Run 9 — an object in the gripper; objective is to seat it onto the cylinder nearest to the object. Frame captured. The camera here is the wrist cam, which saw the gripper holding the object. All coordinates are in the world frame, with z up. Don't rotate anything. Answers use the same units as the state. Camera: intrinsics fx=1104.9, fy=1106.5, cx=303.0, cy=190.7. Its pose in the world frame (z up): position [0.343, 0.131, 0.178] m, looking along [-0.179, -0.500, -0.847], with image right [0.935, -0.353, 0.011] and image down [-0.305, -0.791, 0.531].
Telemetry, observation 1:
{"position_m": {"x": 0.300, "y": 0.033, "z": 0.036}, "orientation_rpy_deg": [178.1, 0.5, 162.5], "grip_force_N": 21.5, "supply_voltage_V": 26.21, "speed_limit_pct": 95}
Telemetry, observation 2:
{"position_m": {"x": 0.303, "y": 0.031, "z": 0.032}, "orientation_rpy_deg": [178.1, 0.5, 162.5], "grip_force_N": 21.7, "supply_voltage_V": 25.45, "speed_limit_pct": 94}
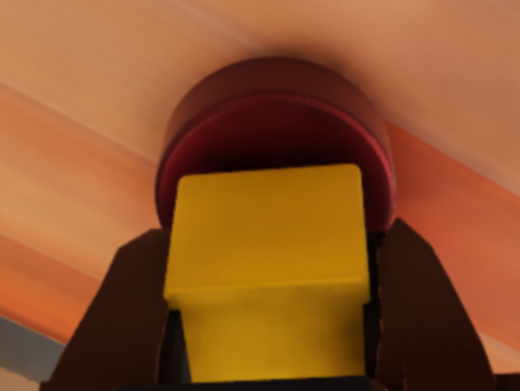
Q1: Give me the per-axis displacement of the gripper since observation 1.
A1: {"x": 0.003, "y": -0.002, "z": -0.004}
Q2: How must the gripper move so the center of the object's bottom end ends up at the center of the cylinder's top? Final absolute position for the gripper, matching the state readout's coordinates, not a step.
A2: {"x": 0.304, "y": 0.034, "z": 0.027}
